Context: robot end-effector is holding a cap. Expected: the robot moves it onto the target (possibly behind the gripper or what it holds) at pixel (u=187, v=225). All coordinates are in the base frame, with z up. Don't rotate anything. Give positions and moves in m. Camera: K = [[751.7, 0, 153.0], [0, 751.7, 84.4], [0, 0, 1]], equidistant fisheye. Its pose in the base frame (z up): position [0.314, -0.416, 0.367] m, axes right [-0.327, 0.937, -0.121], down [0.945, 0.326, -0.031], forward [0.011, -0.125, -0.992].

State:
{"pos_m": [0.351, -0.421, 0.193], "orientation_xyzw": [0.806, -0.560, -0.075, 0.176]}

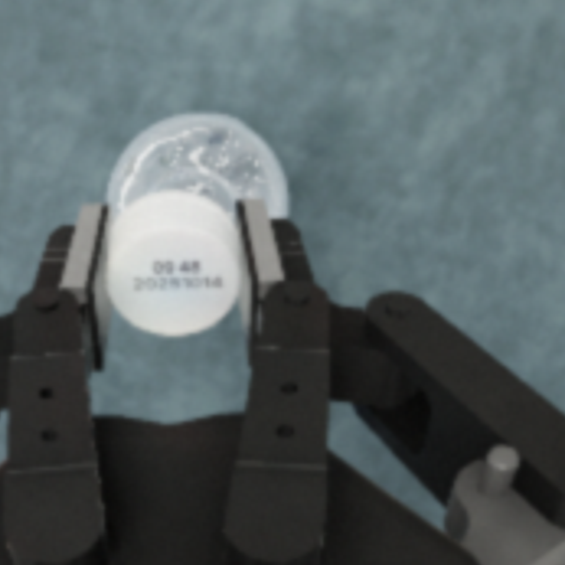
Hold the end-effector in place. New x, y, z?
[0.351, -0.421, 0.193]

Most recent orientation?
[0.806, -0.560, -0.075, 0.176]
